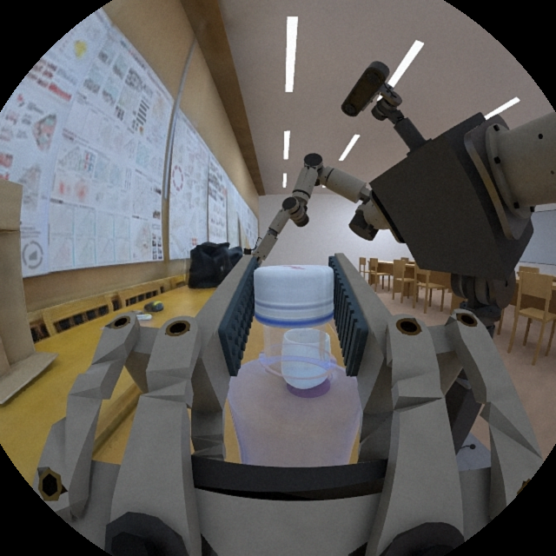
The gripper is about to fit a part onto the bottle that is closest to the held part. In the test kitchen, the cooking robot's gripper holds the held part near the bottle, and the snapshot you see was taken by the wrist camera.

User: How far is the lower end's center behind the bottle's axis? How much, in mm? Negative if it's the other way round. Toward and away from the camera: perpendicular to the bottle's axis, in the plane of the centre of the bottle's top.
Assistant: -1.6
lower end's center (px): (294, 315)
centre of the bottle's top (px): (294, 322)
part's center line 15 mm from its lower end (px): (293, 281)
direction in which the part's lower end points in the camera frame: [0.03, 0.99, 0.12]
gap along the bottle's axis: 3.5 mm
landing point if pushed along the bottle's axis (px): (294, 323)
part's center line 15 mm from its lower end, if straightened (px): (293, 281)
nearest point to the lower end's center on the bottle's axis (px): (294, 314)
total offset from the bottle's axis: 1.6 mm
